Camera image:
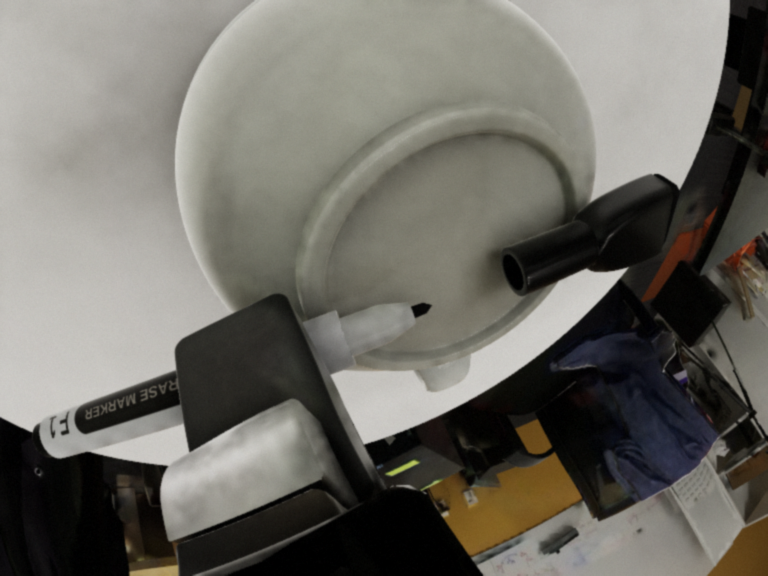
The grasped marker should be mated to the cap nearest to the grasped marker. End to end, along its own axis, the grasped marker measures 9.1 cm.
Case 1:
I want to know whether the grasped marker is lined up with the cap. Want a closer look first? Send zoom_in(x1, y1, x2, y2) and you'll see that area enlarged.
zoom_in(270, 140, 560, 430)
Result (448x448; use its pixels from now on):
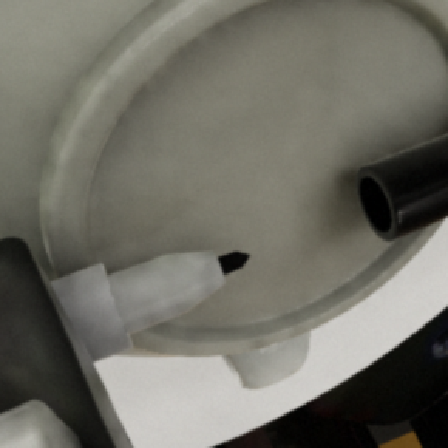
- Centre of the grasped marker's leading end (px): [251, 254]
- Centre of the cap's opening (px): [375, 204]
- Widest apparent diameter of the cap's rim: 59 px
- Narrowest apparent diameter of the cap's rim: 24 px
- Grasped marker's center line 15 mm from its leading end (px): [125, 302]
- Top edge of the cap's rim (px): [364, 176]
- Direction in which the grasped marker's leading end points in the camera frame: [0.93, -0.34, 0.11]
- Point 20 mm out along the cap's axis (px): [228, 262]
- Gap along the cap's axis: 17.7 mm
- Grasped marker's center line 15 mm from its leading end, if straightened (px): [125, 302]
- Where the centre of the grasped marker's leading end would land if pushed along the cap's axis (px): [383, 201]

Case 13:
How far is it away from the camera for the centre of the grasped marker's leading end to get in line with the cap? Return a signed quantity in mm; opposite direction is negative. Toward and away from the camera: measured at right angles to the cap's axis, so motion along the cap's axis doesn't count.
2.5

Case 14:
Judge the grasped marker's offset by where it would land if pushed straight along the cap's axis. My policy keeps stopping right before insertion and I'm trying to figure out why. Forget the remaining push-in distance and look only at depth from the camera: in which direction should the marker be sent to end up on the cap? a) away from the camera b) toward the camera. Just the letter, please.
a
